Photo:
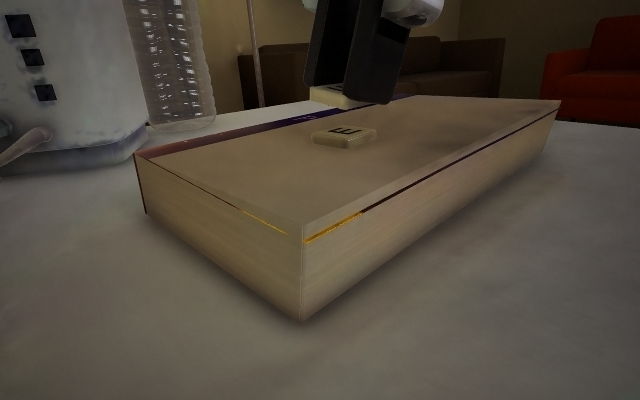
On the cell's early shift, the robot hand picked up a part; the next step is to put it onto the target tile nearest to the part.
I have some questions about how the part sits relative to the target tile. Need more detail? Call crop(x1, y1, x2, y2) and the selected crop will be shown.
crop(290, 60, 400, 170)
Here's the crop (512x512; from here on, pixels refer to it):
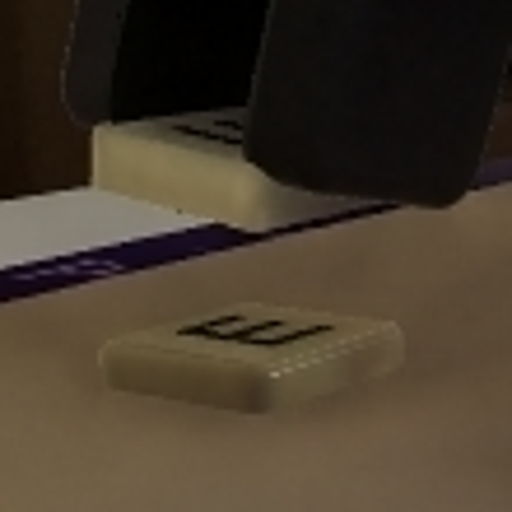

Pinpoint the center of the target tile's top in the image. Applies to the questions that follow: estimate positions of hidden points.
[249, 330]

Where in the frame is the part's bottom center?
[247, 191]

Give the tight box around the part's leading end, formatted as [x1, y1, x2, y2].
[81, 155, 411, 235]

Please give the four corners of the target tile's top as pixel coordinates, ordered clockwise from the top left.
[88, 340], [241, 299], [411, 320], [259, 368]

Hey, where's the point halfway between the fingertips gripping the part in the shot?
[255, 160]

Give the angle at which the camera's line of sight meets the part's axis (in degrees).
77

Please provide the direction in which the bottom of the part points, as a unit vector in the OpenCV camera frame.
[-0.03, 0.88, 0.48]

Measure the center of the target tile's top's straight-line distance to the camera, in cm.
14.5 cm

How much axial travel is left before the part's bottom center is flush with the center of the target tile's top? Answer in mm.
11.4 mm

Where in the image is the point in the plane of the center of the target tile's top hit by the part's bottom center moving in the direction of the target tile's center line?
[251, 329]

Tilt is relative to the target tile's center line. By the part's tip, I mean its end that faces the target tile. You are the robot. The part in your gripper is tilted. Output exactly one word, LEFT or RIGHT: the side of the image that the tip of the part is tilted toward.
LEFT

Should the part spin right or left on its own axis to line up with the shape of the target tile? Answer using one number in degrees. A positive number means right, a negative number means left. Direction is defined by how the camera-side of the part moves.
0

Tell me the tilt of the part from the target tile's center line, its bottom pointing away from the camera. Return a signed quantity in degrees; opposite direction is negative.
6

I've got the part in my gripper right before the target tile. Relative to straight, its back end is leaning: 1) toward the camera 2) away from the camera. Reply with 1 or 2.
1

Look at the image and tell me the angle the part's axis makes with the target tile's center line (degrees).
8
